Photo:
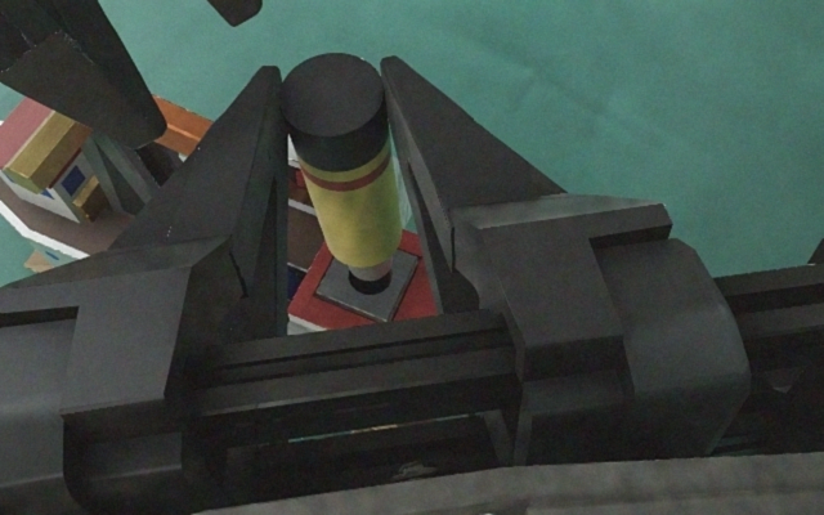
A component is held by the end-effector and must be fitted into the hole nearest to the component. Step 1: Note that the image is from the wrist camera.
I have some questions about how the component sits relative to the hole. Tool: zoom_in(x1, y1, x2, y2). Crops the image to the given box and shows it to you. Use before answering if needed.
zoom_in(280, 180, 450, 350)
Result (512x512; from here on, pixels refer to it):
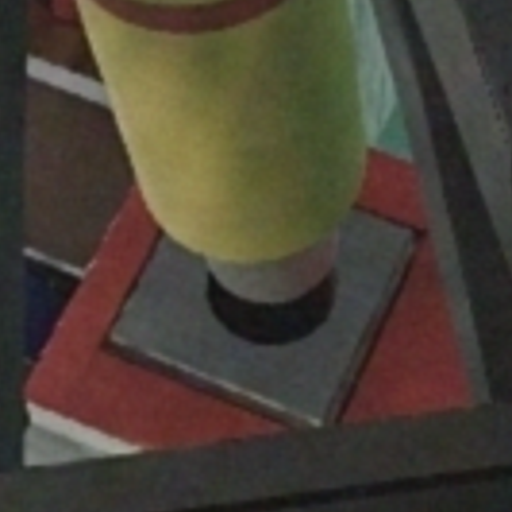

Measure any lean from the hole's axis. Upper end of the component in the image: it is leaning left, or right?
left

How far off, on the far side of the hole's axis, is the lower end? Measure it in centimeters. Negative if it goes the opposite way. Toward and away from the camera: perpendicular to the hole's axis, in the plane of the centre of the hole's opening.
-0.27

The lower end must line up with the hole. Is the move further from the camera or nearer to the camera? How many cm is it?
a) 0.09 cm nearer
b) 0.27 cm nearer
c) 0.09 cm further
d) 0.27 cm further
d
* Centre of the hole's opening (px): [271, 285]
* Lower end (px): [274, 253]
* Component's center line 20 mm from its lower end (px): [253, 164]
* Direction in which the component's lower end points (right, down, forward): [0.05, 0.44, 0.90]
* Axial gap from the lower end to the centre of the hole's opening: 1.36 cm
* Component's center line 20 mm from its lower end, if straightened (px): [270, 160]
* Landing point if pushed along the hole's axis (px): [276, 307]
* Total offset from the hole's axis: 0.28 cm
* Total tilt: 5 deg
